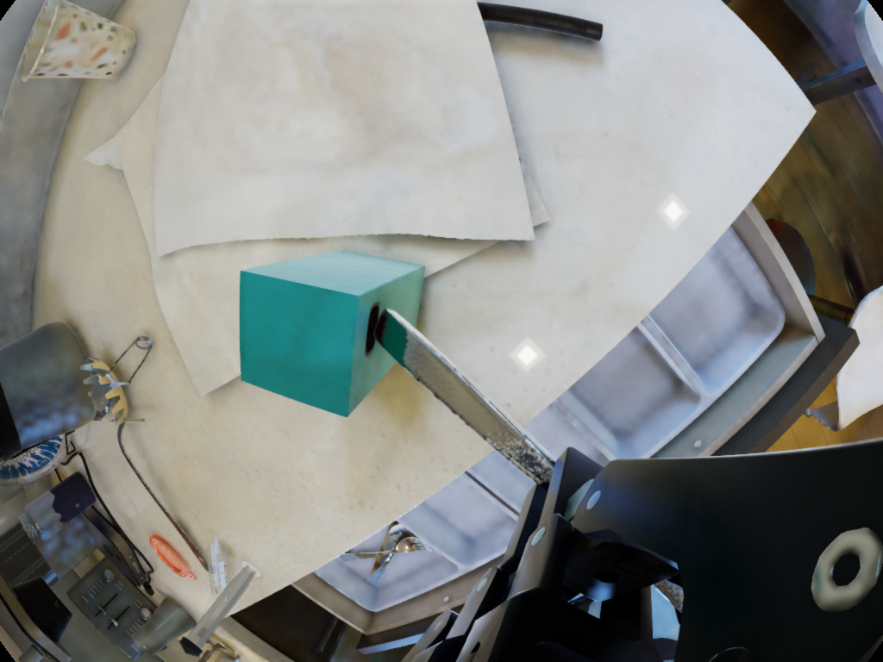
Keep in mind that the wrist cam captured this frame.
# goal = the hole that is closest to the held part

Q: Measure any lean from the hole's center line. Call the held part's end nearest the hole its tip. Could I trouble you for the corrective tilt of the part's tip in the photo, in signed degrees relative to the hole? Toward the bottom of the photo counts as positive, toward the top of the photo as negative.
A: +24°
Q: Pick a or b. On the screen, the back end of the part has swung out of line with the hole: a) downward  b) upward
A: a
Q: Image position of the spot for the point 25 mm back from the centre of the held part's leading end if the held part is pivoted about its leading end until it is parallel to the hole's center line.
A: (439,334)
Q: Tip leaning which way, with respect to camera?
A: Away from the camera.
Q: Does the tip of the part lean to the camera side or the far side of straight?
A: It leans to the far side, by 22°.
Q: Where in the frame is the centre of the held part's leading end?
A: (379,320)
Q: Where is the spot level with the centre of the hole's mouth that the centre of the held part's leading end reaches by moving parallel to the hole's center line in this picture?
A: (375,319)
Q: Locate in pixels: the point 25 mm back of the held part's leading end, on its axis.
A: (420,358)
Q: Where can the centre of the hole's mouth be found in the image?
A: (372,329)
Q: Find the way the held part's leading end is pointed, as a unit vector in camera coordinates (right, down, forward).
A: [-0.67, -0.56, 0.48]
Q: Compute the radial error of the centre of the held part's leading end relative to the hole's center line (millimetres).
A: 4.2
